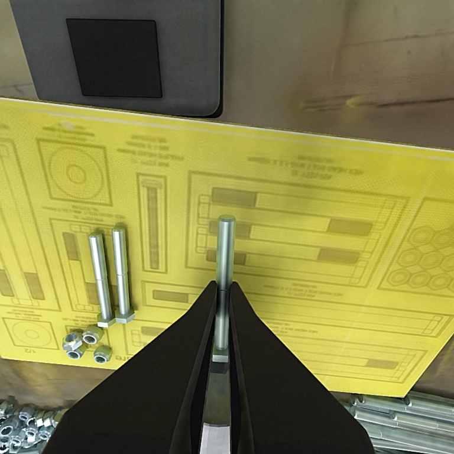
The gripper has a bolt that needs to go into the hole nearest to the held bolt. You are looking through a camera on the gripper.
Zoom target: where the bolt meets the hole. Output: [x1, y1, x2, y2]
[170, 240, 320, 390]
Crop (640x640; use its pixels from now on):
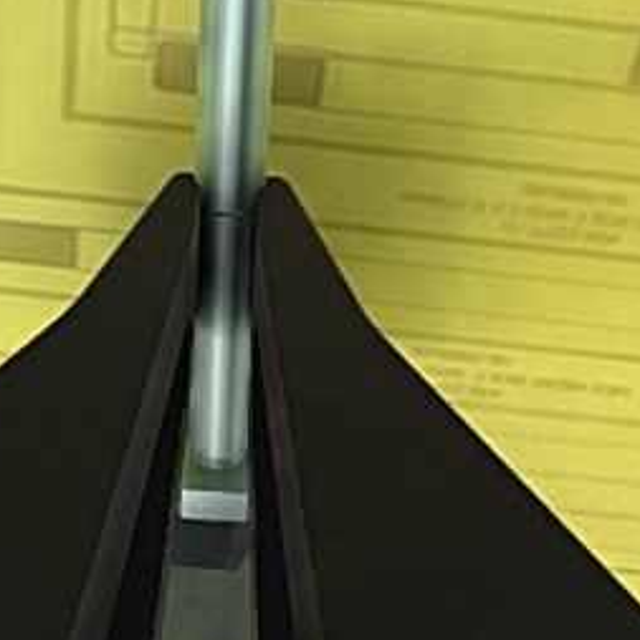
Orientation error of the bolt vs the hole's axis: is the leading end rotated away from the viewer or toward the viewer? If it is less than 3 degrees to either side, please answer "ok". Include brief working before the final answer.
If it were straight, the bolt would be seen about 35° from end-on
It's seen about 40° from end-on
Its rear end leans 40 - 35 = 5° away from the viewer, so its leading end points toward the viewer
So: Toward
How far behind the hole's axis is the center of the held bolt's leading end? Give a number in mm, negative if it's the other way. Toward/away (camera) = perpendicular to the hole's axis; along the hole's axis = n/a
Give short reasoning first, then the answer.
Leading end at (216, 476), hole at (207, 512)
Gap along the axis ≈ 6.6 mm
Pushed straight in, it lands at (212, 511)
Its miss has a component of 2.5 px away from the viewer
Scale that way ≈ 7.57 px/mm
Offset = 2.5 / 7.57 = 0.3 mm
So: 0.3
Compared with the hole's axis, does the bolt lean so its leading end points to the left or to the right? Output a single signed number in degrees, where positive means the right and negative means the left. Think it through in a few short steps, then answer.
Leading end at (216, 476)
50 mm back along its center line: (232, 128)
If it were straight, that would be at (257, 154)
The difference has a component of 28.8 px to the left
At about 9.75 px/mm, that's 28.8 / 9.75 = 3.0 mm
Its rear end leans asin(3.0 / 50) = 3° that way, so its leading end points to the right
So: 3
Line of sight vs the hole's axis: 34 degrees
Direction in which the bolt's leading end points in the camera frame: [-0.04, 0.93, 0.37]
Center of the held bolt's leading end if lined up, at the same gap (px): (211, 478)
